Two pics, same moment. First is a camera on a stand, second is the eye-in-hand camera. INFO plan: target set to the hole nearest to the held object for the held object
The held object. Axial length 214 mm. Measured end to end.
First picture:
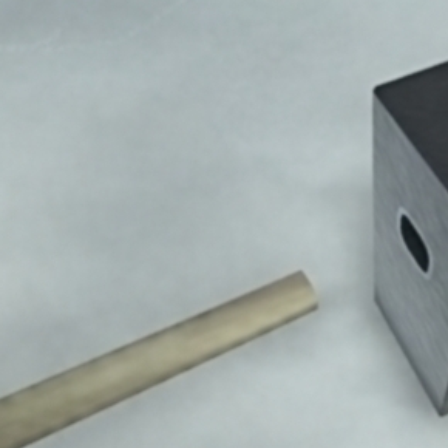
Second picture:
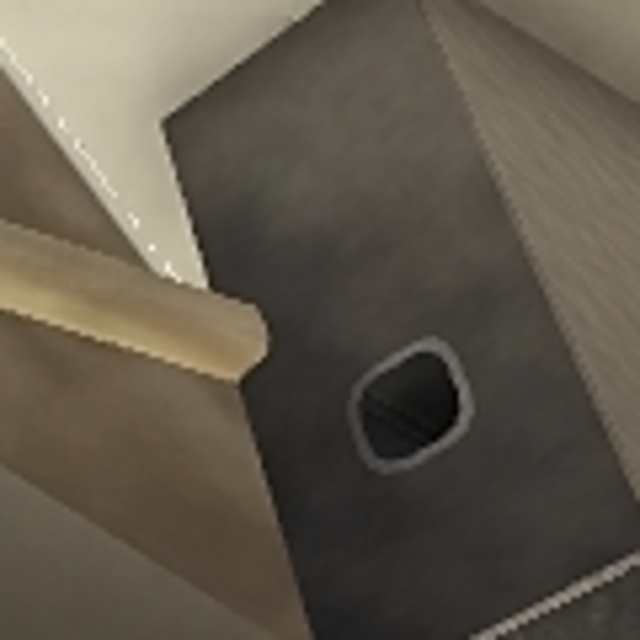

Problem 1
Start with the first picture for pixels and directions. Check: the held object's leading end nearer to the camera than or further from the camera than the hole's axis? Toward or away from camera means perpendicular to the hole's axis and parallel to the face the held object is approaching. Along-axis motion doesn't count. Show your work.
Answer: The first picture: leading end at [308, 289], hole at [414, 243]
The second picture: leading end at [238, 342], hole at [408, 406]
Let g be the gap along the axis, d the offset away from the first picture's camera, and s the offset downward in the first picture
s ≈ 0.4 mm
In the first picture it looks 15.0 mm out along the axis: 0.95 g + 0.31 d = 15.0
In the second picture it looks 1.9 mm across the axis (down is positive): -0.92 d + 0.39 s = 1.9
Solving: g = 16.4 mm, d = -1.9 mm
Answer: Nearer
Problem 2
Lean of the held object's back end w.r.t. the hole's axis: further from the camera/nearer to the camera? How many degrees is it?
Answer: 8 deg nearer
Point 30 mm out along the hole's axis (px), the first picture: [210, 327]
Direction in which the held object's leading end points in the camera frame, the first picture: [0.88, -0.36, 0.32]
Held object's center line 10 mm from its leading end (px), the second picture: [130, 305]
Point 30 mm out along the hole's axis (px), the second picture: [106, 237]
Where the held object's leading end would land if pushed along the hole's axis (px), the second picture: [400, 432]
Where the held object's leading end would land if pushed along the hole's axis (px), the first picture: [419, 244]
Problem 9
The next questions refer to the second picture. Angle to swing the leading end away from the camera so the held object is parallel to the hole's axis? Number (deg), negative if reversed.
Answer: -2
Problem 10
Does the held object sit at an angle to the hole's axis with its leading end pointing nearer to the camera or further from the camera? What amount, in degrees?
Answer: 2 deg further
